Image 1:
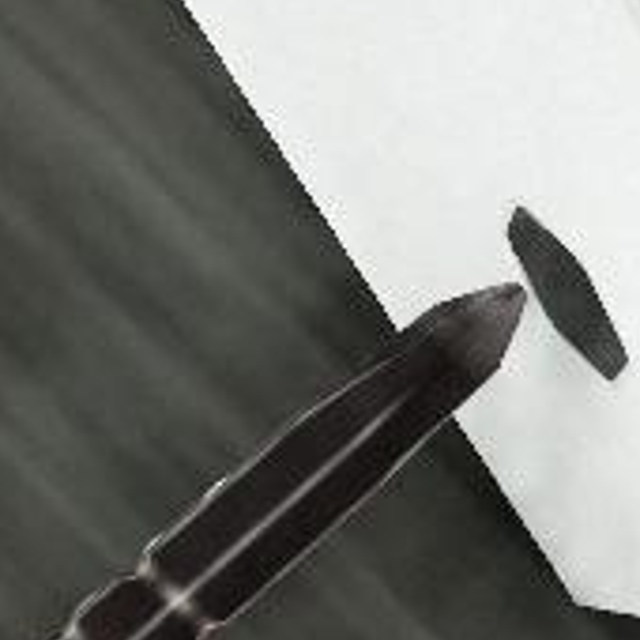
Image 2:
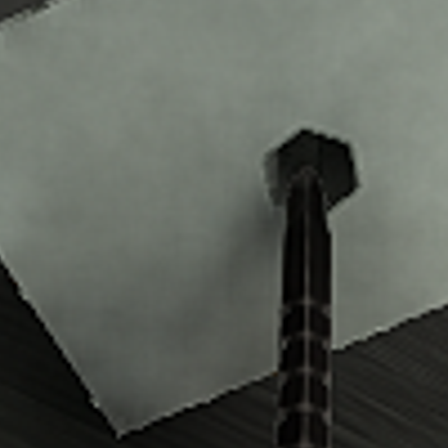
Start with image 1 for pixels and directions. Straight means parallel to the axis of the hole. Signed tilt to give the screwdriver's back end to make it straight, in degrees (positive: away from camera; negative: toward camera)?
-8°
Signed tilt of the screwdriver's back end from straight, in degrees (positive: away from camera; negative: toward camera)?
+8°
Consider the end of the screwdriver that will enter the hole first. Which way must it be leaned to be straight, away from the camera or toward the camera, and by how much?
Away from the camera, 8°
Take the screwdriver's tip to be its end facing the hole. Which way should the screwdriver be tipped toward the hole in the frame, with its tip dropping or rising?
dropping
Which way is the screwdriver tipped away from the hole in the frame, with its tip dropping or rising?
rising
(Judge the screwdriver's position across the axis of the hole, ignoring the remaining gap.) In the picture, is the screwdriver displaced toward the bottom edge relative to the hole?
No
